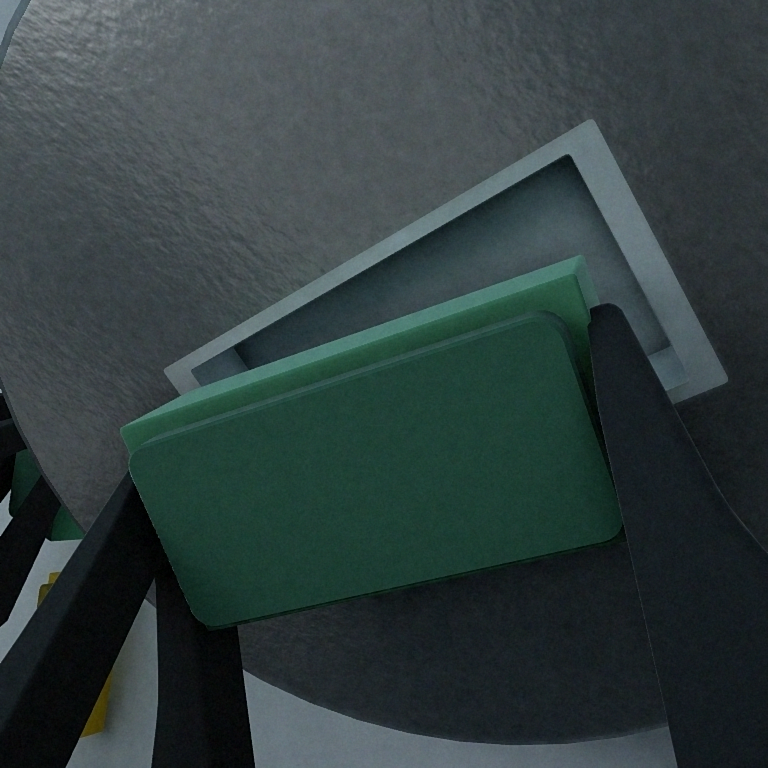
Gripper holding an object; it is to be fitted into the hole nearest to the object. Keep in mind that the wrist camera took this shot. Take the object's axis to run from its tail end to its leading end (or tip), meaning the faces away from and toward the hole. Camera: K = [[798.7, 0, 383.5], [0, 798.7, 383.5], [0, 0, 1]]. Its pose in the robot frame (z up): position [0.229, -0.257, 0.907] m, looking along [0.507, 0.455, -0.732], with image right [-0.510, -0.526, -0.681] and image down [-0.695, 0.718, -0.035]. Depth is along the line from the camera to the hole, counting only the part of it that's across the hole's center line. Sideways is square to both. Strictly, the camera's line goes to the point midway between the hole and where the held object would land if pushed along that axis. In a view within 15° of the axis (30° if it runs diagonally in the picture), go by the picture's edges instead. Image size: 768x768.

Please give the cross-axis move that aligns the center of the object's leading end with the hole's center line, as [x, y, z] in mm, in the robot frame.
[1.9, -5.5, 1.7]
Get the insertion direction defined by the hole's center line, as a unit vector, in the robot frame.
[0.62, -0.03, -0.79]
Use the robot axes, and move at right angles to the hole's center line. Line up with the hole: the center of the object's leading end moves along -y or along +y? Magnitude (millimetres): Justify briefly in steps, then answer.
Move right ≈ -1.5 mm, along [-0.78, -0.19, -0.60]
Move to the far side ≈ -5.9 mm, along [-0.13, 0.98, -0.14]
y: -1.5 × -0.19 + -5.9 × 0.98 = -5.5 mm
Final answer: -y, 5.5 mm
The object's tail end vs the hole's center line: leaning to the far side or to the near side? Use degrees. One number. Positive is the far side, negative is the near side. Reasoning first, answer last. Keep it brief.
Leading end at (405, 429)
20 mm back along its center line: (364, 479)
If it were straight, that would be at (371, 505)
The difference has a component of 18.6 px to the near side
At about 6.5 px/mm, that's 18.6 / 6.5 = 2.9 mm
Its tail end leans asin(2.9 / 20) = 8° that way, so its leading end points to the far side
Final answer: -8
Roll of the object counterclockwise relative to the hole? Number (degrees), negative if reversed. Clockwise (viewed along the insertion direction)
-9
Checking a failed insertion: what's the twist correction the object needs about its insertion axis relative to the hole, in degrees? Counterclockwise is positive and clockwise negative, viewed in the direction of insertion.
9°
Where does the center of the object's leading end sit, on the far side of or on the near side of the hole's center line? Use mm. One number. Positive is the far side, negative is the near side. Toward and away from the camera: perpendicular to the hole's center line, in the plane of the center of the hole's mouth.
5.9
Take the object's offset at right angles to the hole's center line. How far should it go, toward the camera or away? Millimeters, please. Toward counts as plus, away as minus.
+5.9 mm
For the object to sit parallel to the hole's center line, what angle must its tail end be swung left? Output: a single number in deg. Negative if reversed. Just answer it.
-6
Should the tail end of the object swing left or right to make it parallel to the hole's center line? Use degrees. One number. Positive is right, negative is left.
6
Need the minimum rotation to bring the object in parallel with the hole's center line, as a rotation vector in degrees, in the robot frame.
[-6, -7, -4]
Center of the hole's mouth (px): (420, 375)
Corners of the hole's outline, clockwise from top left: (189, 370), (569, 152), (691, 380), (310, 538)
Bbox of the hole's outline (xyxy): [189, 152, 691, 538]
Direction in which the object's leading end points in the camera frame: [0.28, -0.26, 0.92]
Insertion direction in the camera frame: [0.24, -0.42, 0.87]
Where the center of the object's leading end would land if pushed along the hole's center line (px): (414, 410)
